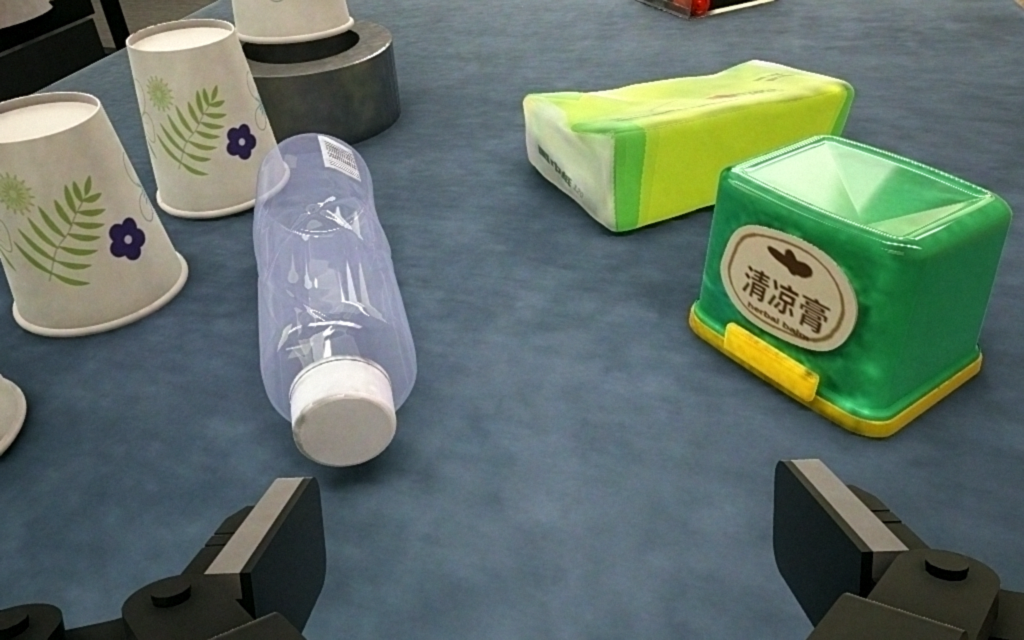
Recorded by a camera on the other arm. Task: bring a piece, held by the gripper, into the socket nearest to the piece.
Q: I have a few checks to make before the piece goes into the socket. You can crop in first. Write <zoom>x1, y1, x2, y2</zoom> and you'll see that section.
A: <zoom>190, 0, 460, 270</zoom>
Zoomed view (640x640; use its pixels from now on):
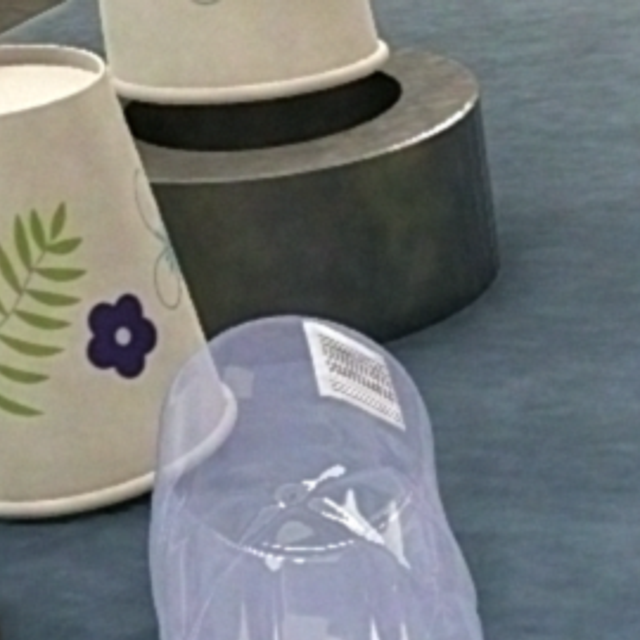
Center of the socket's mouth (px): [257, 103]
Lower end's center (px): [244, 72]
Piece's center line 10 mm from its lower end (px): [236, 32]
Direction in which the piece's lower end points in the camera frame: [0.05, 0.84, 0.54]
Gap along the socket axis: 0.94 cm
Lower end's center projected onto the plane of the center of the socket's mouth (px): [251, 108]
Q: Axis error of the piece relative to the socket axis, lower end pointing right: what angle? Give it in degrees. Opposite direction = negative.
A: -1
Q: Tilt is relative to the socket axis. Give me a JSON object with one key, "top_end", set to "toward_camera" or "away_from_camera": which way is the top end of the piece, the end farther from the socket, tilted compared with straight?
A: {"top_end": "away_from_camera"}
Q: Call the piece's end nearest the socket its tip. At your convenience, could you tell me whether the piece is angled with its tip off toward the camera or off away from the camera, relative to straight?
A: Toward
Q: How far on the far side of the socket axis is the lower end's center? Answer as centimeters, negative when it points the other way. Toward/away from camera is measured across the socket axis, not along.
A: -0.35
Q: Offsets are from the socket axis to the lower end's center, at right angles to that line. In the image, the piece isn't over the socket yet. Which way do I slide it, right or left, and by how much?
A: Right, 1.9 mm
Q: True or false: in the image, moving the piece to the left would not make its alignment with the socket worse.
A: False
